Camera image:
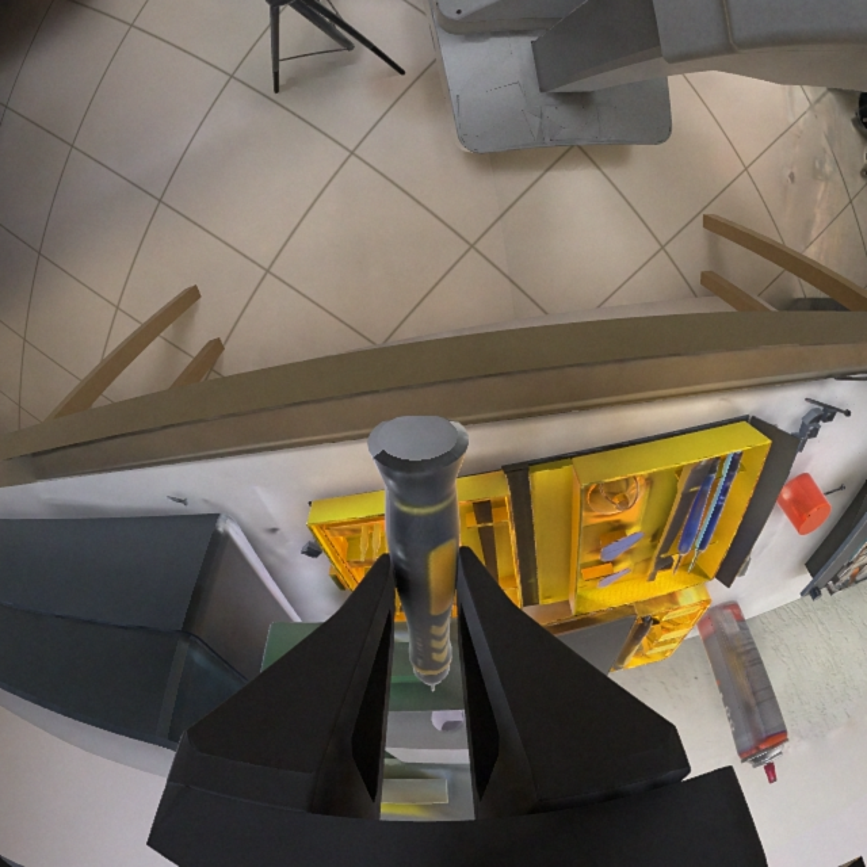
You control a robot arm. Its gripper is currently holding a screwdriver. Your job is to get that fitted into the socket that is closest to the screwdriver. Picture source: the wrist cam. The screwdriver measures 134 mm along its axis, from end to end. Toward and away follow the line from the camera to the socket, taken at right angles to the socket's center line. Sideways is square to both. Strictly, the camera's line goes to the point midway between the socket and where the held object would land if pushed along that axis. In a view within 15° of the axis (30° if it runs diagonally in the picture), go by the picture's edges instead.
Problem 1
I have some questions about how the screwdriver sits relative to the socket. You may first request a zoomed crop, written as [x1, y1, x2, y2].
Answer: [350, 600, 500, 750]
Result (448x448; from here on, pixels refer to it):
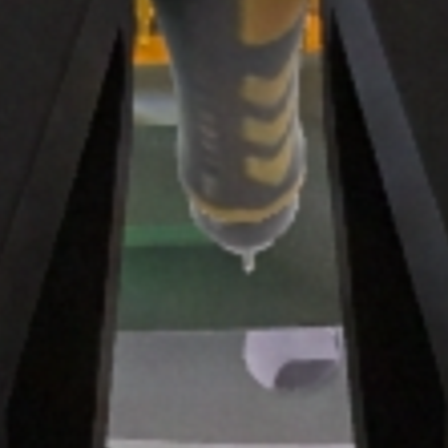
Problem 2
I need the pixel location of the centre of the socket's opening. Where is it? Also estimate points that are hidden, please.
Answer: [291, 348]
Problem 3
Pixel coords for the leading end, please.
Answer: [248, 267]
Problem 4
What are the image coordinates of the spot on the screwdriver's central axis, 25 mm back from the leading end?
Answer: [244, 200]
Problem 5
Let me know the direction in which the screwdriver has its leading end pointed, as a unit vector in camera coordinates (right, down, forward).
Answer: [0.02, 0.82, 0.58]
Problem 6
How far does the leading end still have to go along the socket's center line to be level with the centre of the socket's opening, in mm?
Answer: Unclear at this size: probably 43 to 69 mm. A closer look would help.
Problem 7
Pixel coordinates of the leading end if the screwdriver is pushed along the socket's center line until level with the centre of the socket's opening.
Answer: [290, 346]
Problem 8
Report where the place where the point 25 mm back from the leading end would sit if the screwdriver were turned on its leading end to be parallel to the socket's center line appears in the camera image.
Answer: [219, 211]
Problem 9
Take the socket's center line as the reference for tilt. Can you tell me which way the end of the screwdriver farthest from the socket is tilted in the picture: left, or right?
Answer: Right
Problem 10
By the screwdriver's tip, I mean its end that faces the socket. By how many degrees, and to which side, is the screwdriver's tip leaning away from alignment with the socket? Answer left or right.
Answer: 8 degrees, left
